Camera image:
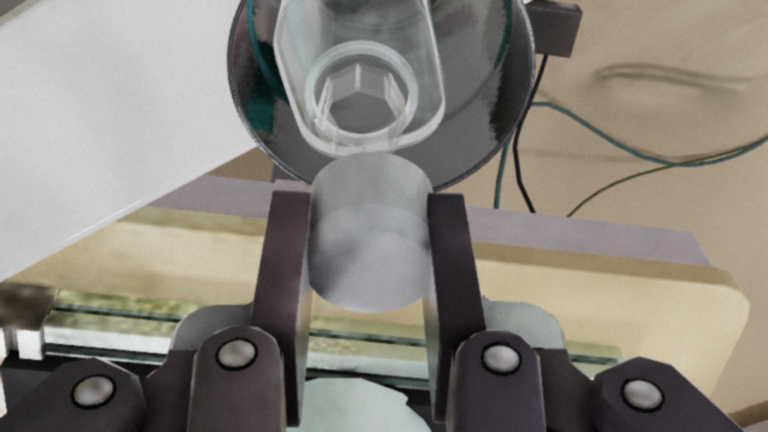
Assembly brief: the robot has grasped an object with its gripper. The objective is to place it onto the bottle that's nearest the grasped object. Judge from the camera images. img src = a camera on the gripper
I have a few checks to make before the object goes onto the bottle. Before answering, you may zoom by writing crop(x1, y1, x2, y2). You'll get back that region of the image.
crop(230, 20, 550, 340)
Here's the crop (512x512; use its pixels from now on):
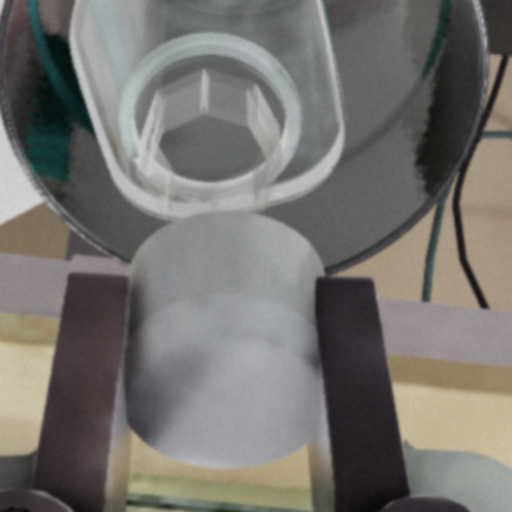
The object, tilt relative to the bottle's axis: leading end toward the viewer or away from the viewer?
Toward
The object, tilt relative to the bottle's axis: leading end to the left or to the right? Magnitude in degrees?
0°
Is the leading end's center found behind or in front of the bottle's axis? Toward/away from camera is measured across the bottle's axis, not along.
Behind
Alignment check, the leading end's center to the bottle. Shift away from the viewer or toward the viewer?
Toward
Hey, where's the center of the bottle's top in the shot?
[209, 170]
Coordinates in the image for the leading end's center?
[226, 281]
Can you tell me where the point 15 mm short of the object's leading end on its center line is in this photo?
[226, 379]
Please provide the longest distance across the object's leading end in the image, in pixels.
197 px
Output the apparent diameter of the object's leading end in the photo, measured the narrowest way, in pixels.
138 px
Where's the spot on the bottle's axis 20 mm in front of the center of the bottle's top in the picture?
[208, 254]
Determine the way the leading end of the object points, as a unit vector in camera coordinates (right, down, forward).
[-0.01, -0.73, 0.68]
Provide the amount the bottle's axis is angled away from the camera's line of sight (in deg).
28°
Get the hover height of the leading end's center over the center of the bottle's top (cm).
1.7 cm
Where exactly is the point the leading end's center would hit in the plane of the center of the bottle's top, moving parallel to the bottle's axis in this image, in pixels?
[226, 209]
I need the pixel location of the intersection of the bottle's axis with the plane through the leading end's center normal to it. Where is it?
[208, 239]
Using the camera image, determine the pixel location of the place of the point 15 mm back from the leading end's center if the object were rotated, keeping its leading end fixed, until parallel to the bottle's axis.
[227, 357]
